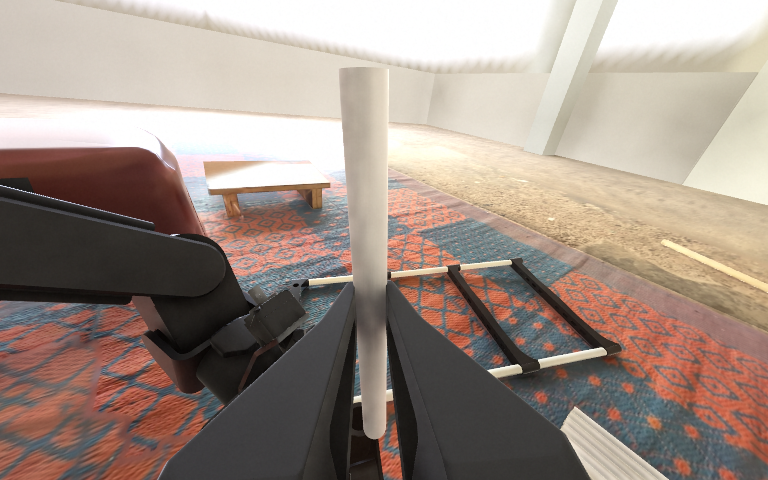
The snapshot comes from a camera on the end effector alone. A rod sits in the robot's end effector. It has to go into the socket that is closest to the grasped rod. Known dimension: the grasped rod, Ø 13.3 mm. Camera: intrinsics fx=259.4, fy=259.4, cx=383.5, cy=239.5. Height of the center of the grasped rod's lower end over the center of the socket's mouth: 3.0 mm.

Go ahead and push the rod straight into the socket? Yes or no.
No. Swing the rod's upper end 6° right, pivoting on its bottom. Shift the rod 10 mm left and 4 mm away from the camera. Then slide it straight in.
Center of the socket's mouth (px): (359, 418)
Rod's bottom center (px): (374, 426)
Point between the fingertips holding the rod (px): (370, 292)
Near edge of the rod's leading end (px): (373, 439)
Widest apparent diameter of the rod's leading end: 25 px
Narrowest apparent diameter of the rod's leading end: 22 px
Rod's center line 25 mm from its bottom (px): (373, 401)
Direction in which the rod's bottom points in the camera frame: [0.00, 0.88, 0.48]
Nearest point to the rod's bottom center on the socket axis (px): (359, 415)
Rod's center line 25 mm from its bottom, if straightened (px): (379, 402)
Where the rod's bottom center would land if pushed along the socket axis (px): (374, 428)
